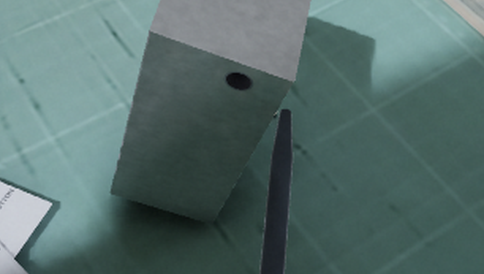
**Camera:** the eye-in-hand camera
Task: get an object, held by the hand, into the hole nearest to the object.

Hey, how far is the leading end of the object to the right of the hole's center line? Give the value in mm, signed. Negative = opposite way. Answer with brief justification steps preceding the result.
Leading end at (285, 112), hole at (238, 81)
Gap along the axis ≈ 8.2 mm
Pushed straight in, it lands at (291, 83)
Its miss has a component of 52.1 px to the right
Scale that way ≈ 4.46 px/mm
Offset = 52.1 / 4.46 = 11.7 mm
Answer: 11.7
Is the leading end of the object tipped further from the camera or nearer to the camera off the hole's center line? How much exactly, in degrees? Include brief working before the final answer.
Leading end at (285, 112)
30 mm back along its center line: (275, 237)
If it were straight, that would be at (261, 234)
The difference has a component of 0.9 px further from the camera
At about 2.35 px/mm, that's 0.9 / 2.35 = 0.4 mm
Its back end leans asin(0.4 / 30) = 1° that way, so its leading end points nearer to the camera
Answer: Nearer, 1°
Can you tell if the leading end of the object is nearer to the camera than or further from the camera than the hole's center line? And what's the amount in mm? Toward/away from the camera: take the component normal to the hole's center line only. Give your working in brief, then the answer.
Leading end at (285, 112), hole at (238, 81)
Gap along the axis ≈ 8.2 mm
Pushed straight in, it lands at (291, 83)
Its miss has a component of 10.3 px nearer to the camera
Scale that way ≈ 2.83 px/mm
Offset = 10.3 / 2.83 = 3.6 mm
Answer: Nearer, 3.6 mm
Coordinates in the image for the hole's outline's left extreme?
(226, 78)
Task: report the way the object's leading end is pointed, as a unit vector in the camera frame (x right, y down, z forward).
[0.06, -0.85, 0.52]
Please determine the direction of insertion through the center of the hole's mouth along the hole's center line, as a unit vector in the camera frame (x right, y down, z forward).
[0.15, -0.83, 0.54]
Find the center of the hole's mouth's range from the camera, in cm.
15.5 cm
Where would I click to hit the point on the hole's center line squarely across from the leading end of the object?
(231, 109)
